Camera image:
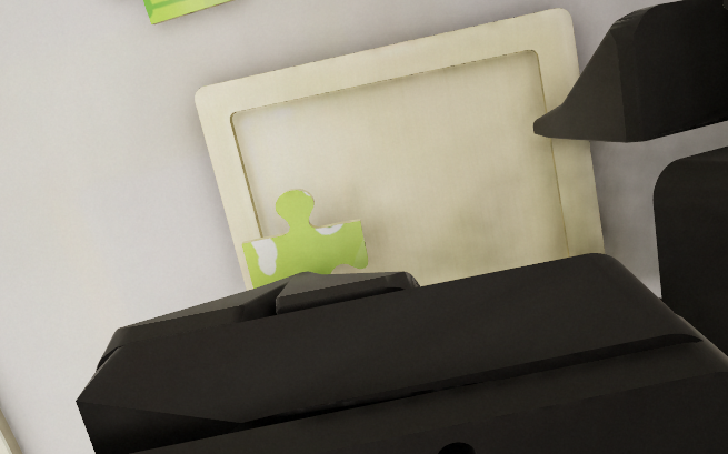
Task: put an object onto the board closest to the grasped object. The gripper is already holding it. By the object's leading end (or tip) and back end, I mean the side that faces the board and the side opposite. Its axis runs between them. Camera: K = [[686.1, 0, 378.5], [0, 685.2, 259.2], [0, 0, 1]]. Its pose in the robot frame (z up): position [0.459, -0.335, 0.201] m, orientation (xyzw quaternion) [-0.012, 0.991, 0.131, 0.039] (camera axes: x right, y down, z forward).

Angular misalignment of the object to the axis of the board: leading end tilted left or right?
Left

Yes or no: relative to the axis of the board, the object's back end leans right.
Yes

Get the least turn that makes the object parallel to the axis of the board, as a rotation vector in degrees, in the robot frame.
[2, 7, 0]

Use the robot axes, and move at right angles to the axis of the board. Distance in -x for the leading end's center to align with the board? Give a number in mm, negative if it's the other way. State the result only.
+22.7

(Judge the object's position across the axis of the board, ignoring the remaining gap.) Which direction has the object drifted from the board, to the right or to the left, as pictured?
It has drifted to the left.

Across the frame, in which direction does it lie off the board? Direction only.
left

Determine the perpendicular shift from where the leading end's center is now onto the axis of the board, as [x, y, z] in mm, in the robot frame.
[-22.7, -6.6, 0.0]

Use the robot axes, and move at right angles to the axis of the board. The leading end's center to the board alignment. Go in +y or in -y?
-y

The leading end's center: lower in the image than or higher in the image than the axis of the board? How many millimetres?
6.3 mm lower

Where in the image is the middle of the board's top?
(411, 230)

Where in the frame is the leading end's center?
(314, 285)

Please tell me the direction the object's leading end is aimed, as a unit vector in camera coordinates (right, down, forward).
[-0.04, -0.29, 0.96]

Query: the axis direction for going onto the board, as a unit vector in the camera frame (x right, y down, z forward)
[0.08, -0.26, 0.96]

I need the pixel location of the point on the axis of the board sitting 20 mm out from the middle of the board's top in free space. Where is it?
(408, 246)

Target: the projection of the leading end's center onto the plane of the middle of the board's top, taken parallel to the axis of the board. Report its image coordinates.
(335, 249)

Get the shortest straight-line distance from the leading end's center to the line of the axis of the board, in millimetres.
23.6
